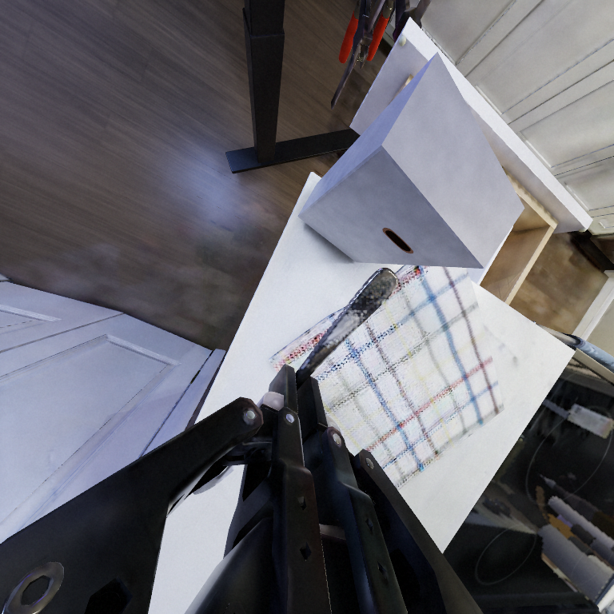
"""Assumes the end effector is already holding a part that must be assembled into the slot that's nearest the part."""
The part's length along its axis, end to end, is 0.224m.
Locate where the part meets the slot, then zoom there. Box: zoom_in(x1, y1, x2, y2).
zoom_in(290, 170, 470, 350)
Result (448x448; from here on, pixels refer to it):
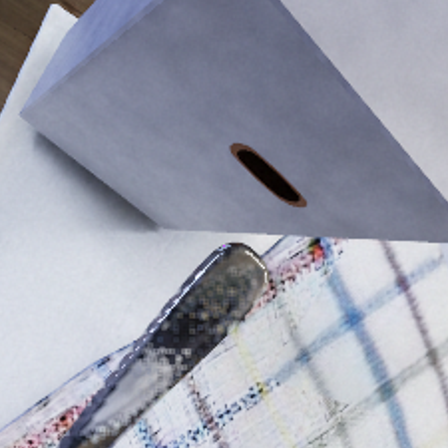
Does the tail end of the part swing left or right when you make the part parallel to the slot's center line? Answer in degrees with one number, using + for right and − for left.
10
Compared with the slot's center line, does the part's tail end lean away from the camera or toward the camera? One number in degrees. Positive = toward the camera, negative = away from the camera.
-4
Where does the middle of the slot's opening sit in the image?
(268, 176)
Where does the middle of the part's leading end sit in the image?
(257, 253)
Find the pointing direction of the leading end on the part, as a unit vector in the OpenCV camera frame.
[0.63, -0.76, -0.18]
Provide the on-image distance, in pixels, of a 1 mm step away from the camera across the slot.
2.0
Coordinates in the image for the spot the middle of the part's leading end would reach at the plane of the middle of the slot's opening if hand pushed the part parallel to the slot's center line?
(297, 190)
